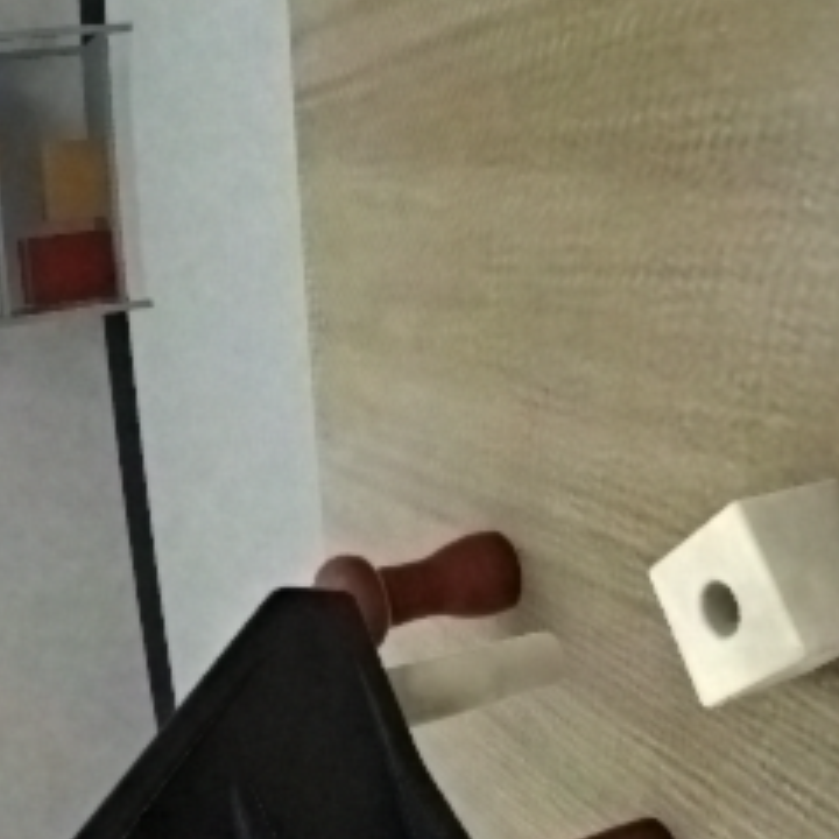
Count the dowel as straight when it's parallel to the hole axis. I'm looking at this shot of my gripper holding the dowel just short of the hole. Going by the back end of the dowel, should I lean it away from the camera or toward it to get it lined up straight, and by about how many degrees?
Away from the camera, 14°
